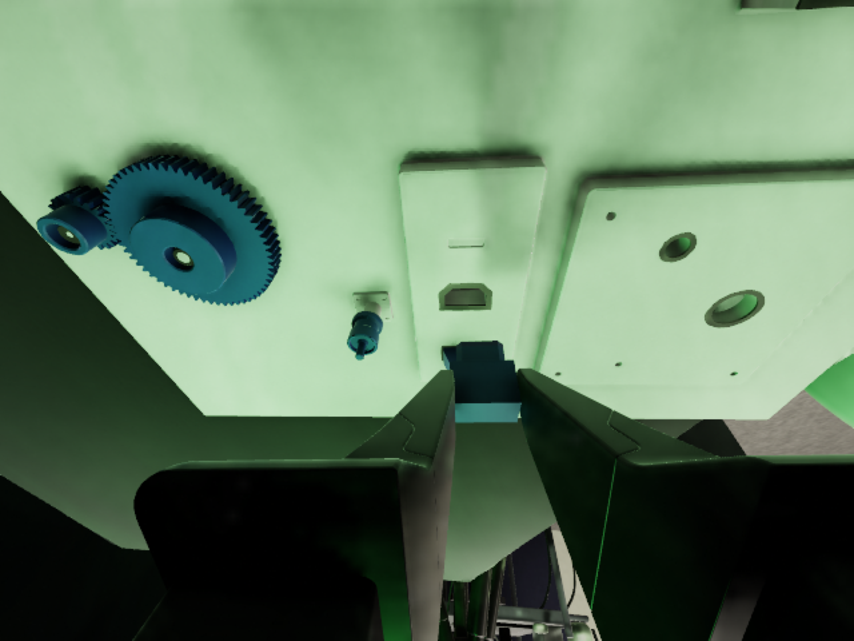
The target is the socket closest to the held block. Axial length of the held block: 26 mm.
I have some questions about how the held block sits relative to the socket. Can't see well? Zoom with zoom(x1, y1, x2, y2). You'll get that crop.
zoom(380, 250, 570, 440)
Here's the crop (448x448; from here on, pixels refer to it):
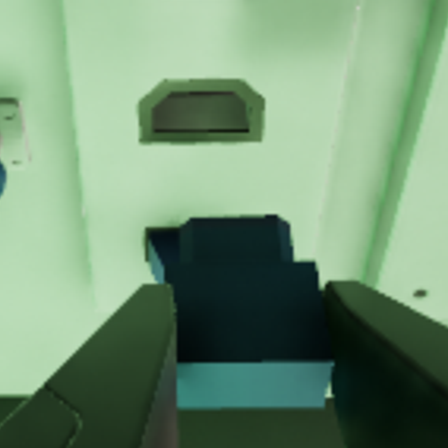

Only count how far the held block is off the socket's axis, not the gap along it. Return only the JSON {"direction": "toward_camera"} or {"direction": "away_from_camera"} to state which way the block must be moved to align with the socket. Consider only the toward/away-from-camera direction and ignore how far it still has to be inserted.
{"direction": "away_from_camera"}

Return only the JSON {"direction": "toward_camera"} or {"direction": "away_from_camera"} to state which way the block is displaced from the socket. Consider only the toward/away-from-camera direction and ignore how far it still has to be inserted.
{"direction": "toward_camera"}

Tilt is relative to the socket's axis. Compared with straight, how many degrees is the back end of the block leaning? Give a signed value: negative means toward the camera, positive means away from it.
+3°

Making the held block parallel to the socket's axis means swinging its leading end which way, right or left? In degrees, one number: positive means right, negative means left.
0

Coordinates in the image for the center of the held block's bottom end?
(234, 232)

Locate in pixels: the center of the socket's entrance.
(201, 112)

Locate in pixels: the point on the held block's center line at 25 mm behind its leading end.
(247, 378)

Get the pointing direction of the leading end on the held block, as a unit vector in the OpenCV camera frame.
[0.04, -0.72, 0.70]

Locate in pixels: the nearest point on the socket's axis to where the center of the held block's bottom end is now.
(210, 245)

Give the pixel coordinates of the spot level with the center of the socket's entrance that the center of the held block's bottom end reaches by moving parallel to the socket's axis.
(220, 99)

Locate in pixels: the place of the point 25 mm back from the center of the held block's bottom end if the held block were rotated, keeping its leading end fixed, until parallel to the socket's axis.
(248, 372)
